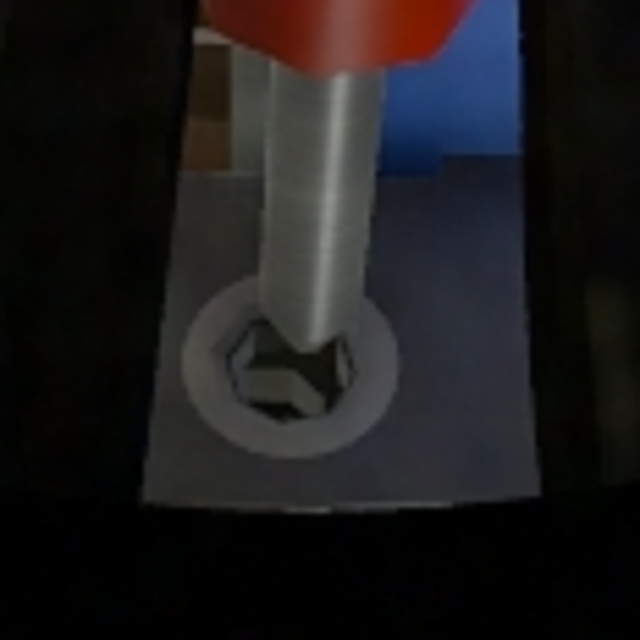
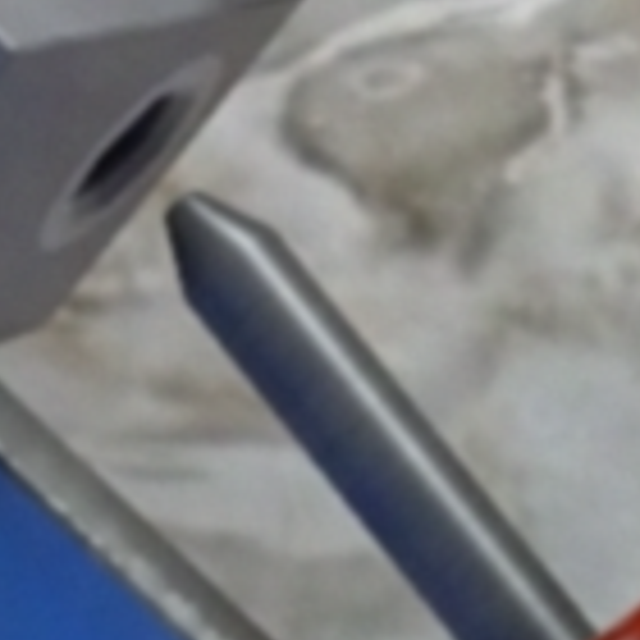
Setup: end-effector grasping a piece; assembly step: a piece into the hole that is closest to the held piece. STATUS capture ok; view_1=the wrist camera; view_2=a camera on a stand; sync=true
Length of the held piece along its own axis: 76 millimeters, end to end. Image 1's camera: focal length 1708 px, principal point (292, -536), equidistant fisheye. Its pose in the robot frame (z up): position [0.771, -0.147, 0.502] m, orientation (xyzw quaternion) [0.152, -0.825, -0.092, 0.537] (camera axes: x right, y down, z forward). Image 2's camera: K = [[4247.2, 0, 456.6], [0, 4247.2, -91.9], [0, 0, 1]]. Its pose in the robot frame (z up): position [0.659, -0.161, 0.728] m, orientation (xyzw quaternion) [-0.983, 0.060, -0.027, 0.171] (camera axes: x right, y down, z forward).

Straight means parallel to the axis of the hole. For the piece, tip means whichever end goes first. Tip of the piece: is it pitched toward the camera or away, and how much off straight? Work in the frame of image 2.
Toward, 2°

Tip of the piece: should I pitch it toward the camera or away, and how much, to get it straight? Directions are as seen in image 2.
Away, 2°

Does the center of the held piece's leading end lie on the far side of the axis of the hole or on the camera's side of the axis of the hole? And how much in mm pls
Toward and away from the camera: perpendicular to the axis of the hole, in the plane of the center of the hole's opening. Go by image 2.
camera's side, 1.0 mm
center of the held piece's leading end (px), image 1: (307, 338)
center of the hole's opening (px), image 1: (291, 361)
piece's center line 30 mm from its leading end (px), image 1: (329, 60)
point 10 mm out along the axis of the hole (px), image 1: (295, 303)
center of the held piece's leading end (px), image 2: (179, 202)
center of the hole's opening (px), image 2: (130, 152)
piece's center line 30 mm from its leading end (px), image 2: (488, 588)
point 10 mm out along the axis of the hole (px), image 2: (248, 261)
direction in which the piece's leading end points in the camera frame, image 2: [-0.63, -0.76, 0.18]
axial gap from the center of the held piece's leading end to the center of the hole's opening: 4.6 mm
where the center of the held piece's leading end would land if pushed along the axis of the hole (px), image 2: (125, 152)
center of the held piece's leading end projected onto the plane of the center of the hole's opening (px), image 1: (304, 363)
